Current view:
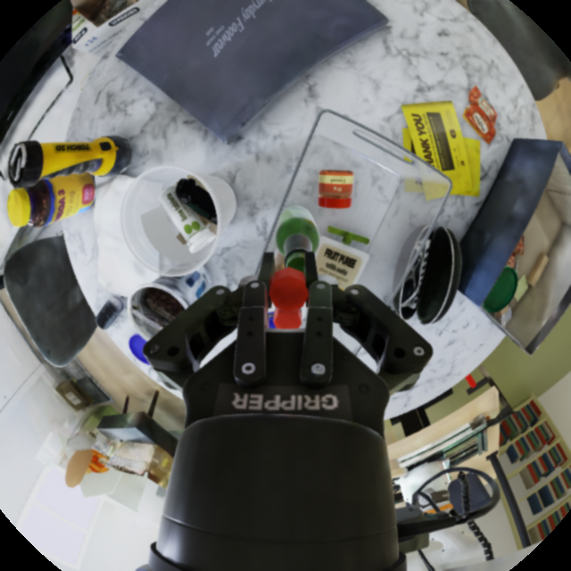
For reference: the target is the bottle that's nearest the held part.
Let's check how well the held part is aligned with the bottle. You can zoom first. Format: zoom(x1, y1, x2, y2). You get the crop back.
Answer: zoom(240, 220, 340, 320)
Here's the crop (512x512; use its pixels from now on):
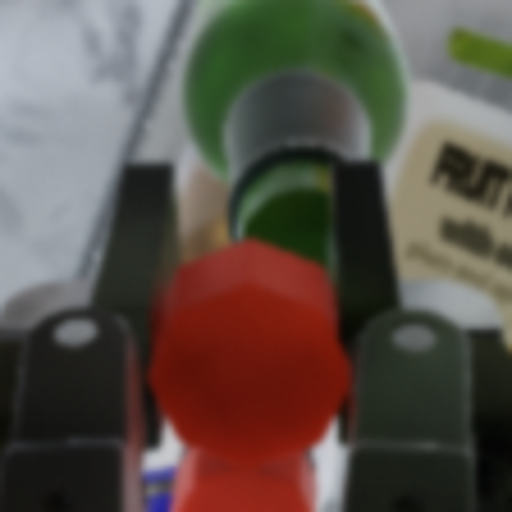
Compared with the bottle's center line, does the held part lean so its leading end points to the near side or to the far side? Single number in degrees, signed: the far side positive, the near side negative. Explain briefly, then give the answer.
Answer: If it were straight, the held part would be seen about 26° from end-on
It's seen about 23° from end-on
Its back end leans 26 - 23 = 3° to the near side, so its leading end points to the far side
Answer: 3
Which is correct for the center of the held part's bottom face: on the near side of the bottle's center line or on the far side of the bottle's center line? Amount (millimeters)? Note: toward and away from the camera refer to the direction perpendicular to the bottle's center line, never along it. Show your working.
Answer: Leading end at x=251, y=332, bottle at x=305, y=252
Gap along the axis ≈ 31.7 mm
Pushed straight on, it lands at x=255, y=238
Its miss has a component of 13.6 px to the near side
Scale that way ≈ 6.26 px/mm
Offset = 13.6 / 6.26 = 2.2 mm
Answer: 2.2 mm to the near side
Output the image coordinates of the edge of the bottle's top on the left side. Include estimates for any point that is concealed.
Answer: x=237, y=252
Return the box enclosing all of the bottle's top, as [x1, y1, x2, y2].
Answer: [238, 188, 372, 312]
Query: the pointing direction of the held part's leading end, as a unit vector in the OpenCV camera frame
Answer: [0.03, -0.38, 0.92]
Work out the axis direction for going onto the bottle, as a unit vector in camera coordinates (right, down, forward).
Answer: [0.03, -0.44, 0.90]
